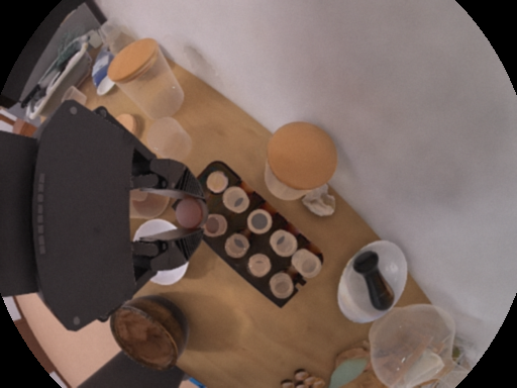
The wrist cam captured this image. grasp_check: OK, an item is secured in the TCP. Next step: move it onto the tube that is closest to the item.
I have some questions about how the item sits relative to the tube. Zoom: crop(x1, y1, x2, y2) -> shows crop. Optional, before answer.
crop(150, 160, 260, 270)
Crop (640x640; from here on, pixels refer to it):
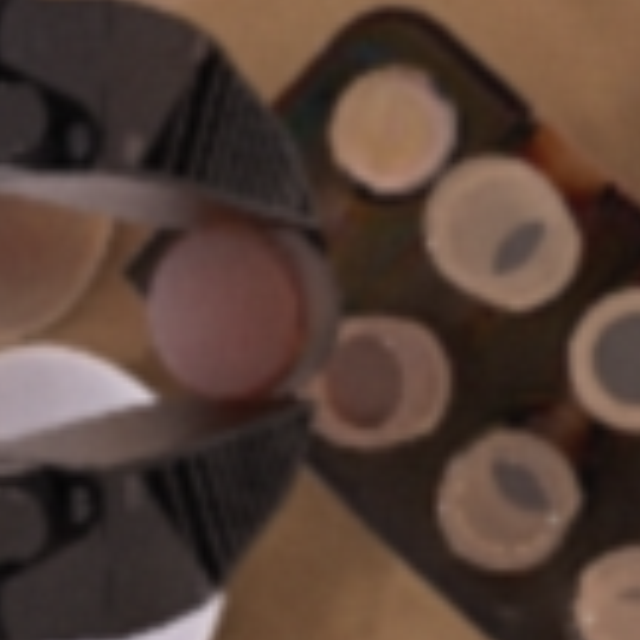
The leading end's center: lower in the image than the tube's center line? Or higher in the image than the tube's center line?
Higher
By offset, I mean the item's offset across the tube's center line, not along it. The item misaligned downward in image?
No
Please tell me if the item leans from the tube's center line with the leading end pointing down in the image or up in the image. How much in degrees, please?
5° up
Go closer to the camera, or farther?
Closer.
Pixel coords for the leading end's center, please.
[260, 309]
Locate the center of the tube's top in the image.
[353, 382]
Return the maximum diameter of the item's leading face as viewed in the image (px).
178
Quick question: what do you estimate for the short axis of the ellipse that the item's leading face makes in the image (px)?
160
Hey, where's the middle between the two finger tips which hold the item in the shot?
[249, 313]
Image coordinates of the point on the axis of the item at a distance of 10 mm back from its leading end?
[236, 311]
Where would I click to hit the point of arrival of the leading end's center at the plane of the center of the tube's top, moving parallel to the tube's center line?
[321, 318]
